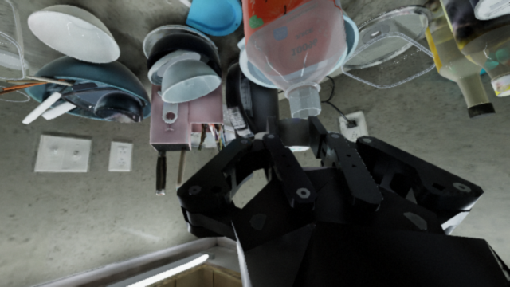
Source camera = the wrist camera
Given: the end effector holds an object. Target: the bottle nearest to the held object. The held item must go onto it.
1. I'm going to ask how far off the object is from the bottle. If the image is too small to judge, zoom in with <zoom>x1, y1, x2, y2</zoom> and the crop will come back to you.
<zoom>240, 60, 360, 180</zoom>
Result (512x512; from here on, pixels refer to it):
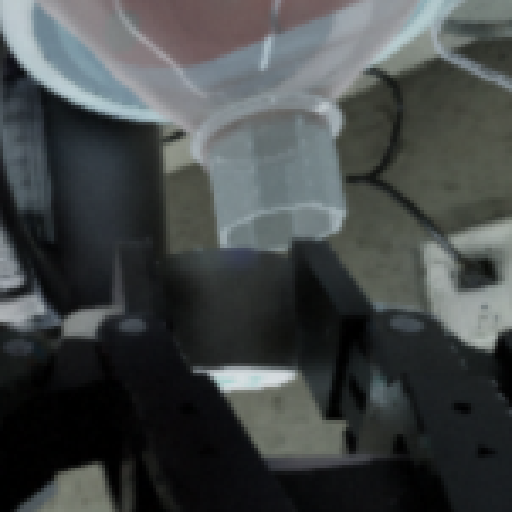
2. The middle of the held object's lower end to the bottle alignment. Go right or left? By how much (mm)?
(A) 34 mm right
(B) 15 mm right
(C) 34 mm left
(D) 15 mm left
B
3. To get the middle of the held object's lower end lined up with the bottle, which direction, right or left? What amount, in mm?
15 mm right
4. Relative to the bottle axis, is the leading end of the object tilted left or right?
right
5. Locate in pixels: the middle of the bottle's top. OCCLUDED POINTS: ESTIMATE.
(280,230)
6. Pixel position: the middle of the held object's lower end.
(214,271)
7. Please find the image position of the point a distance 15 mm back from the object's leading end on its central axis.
(217,340)
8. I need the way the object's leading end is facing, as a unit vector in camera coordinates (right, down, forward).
[0.00, -0.98, 0.20]
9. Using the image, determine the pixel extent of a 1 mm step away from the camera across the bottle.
1.7
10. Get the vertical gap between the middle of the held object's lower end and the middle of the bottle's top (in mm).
7
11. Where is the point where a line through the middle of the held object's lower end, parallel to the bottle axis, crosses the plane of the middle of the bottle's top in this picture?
(210,240)
